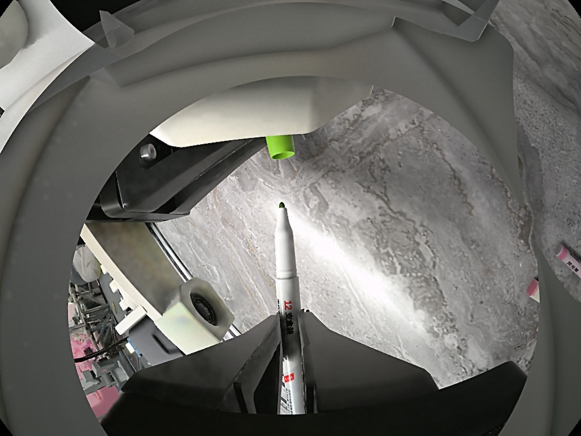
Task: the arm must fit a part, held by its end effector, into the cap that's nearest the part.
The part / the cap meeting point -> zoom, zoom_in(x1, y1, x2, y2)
zoom_in(190, 130, 370, 310)
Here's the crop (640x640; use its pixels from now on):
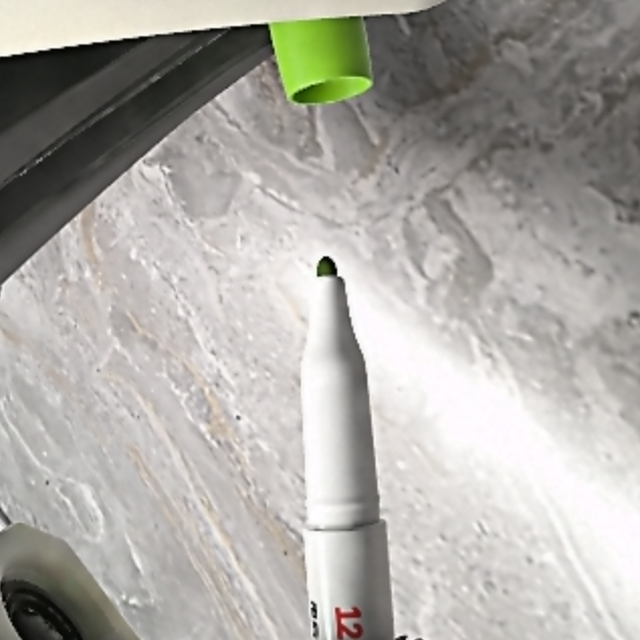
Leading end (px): [325, 256]
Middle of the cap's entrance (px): [330, 91]
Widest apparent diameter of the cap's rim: 76 px
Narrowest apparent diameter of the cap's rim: 21 px
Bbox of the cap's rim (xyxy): [293, 78, 367, 103]
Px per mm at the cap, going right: 8.0
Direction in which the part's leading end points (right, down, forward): [-0.07, -0.99, 0.10]
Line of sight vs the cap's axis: 74 degrees
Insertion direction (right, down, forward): [-0.20, -0.98, 0.02]
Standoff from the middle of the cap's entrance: 20 mm
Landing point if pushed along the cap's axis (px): [294, 97]
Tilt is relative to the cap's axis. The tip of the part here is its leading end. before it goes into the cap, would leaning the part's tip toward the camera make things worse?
no
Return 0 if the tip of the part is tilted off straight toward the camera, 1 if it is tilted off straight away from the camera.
1
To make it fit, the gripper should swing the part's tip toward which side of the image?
Left
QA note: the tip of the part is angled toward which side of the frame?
Right
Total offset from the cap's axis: 5 mm
